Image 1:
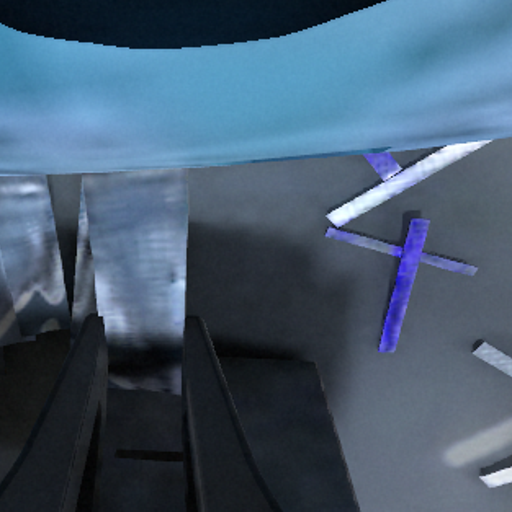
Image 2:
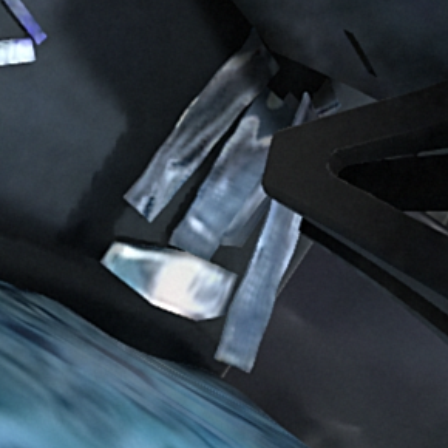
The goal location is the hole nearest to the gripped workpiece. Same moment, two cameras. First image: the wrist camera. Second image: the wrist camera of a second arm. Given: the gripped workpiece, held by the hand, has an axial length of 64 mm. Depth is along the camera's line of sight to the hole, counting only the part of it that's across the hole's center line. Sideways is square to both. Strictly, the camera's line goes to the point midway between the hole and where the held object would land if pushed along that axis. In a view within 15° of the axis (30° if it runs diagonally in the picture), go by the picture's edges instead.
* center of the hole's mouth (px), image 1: x=153, y=455
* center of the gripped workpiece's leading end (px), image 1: x=144, y=391
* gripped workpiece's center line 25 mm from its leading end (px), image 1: x=141, y=322
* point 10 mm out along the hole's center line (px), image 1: x=152, y=423
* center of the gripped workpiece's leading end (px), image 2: x=318, y=112
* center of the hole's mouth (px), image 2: x=361, y=54
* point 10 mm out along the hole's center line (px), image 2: x=339, y=86
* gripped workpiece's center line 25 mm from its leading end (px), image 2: x=288, y=208
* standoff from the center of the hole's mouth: 18 mm
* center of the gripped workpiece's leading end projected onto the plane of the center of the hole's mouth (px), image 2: x=356, y=55
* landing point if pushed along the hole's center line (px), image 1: x=146, y=449
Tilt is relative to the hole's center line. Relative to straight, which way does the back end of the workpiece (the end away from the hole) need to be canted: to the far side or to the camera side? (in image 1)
Far side
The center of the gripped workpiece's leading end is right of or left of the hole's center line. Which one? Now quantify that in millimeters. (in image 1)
2 mm left
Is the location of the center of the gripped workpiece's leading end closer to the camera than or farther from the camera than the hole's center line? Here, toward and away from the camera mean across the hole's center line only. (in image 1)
farther
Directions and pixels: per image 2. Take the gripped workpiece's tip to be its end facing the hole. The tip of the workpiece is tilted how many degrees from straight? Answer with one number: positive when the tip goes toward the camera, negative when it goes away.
-9.3°
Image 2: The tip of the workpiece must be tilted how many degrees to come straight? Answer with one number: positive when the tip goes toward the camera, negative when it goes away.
+9.3°
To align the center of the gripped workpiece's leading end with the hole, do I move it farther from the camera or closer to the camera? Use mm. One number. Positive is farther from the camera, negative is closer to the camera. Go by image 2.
-2
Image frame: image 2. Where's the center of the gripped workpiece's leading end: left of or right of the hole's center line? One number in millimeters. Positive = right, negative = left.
-1
